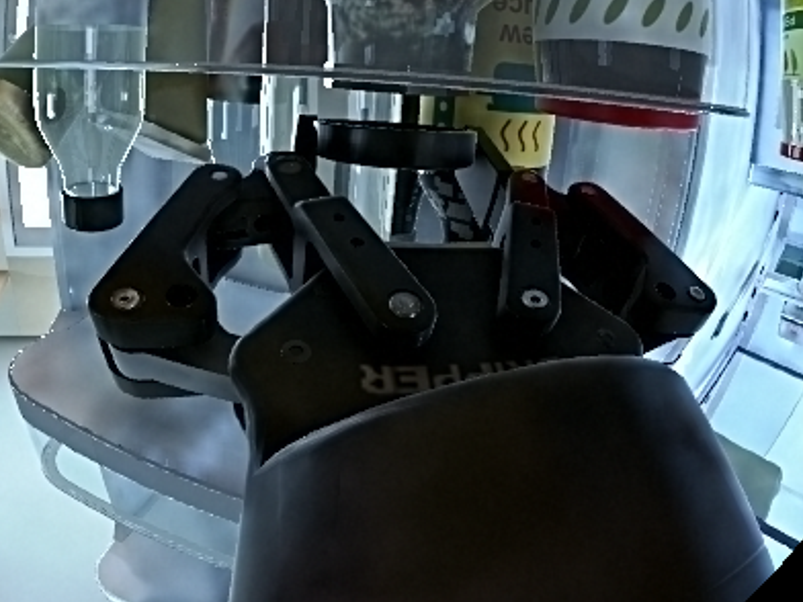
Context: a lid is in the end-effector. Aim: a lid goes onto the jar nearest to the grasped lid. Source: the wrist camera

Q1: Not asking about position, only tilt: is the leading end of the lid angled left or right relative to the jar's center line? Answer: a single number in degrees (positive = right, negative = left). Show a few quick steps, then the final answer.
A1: Leading end at x=394, y=125
10 mm back along its center line: x=392, y=152
If it were straight, that would be at x=392, y=152
The difference has a component of 0.4 px right
At about 2.78 px/mm, that's 0.4 / 2.78 = 0.1 mm
Its back end leans asin(0.1 / 10) = 1° that way, so its leading end points left
Answer: -1
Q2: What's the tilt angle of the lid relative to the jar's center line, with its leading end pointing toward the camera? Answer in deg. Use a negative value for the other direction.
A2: -5
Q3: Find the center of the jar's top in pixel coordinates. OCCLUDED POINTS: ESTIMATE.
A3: x=397, y=90
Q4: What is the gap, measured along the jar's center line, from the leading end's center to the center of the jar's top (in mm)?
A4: 12.2
